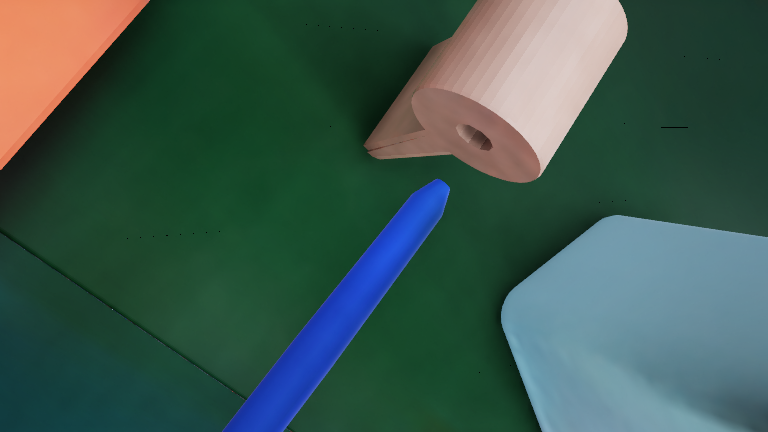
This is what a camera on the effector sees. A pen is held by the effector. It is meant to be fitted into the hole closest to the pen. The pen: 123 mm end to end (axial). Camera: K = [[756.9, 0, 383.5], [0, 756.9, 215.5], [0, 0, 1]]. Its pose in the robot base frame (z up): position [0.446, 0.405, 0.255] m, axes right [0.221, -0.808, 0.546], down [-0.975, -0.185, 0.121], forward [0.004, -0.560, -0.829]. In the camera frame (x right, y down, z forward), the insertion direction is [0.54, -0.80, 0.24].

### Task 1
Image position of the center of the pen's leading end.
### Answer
(442, 184)

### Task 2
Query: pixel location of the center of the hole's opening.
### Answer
(474, 137)

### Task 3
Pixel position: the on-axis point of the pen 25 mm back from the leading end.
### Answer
(356, 296)

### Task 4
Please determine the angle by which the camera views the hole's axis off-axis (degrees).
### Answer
67.4

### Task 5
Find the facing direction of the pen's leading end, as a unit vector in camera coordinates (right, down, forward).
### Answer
[0.60, -0.76, 0.26]

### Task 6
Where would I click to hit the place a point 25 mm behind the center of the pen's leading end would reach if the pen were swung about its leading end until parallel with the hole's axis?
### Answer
(364, 302)

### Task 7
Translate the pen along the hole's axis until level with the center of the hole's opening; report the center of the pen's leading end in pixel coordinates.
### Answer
(471, 140)

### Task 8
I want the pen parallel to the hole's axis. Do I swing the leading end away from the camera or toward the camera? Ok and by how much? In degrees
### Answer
1.4° toward

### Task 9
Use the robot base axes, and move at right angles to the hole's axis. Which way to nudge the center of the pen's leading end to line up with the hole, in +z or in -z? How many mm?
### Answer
1 mm +z

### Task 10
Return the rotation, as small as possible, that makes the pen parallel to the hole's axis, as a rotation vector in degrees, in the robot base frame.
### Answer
[0, 1, 4]

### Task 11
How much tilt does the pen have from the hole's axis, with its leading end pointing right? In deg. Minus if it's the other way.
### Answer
+3.9

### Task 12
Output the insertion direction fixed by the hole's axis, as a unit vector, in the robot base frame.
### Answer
[0.91, -0.42, 0.00]

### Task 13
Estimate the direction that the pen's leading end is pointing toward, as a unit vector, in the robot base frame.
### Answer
[0.87, -0.49, 0.02]

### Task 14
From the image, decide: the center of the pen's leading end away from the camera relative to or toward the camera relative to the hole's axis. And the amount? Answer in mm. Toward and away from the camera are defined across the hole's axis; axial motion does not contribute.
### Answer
2 mm away
